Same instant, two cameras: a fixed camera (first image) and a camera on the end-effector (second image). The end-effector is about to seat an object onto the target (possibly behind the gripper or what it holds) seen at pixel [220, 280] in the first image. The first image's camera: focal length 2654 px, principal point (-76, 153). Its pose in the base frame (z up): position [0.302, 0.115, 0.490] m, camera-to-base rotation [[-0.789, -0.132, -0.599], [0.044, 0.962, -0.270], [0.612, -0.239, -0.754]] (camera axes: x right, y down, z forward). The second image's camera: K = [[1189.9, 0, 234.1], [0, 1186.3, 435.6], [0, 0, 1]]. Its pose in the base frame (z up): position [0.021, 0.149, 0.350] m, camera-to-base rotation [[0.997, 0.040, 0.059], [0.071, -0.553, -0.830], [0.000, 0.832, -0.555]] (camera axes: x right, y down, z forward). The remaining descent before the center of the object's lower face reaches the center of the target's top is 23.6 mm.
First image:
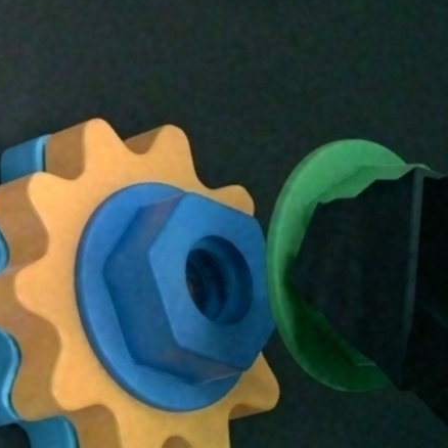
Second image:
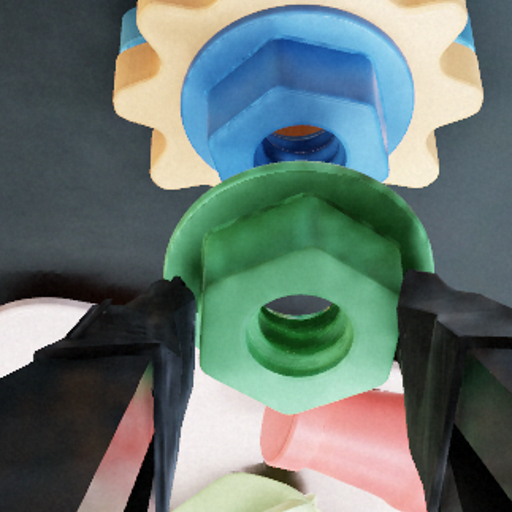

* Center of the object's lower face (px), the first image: (349, 265)
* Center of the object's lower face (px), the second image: (297, 274)
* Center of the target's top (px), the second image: (299, 161)
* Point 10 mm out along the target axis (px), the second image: (302, 212)
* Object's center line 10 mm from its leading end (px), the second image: (299, 324)
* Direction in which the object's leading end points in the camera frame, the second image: [0.02, -0.71, 0.71]
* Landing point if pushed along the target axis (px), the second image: (293, 147)
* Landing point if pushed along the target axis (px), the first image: (228, 299)

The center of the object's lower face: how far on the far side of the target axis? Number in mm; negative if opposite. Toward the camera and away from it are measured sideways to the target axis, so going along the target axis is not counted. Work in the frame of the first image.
0.4

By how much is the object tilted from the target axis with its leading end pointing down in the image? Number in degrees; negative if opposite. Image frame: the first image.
-11.3
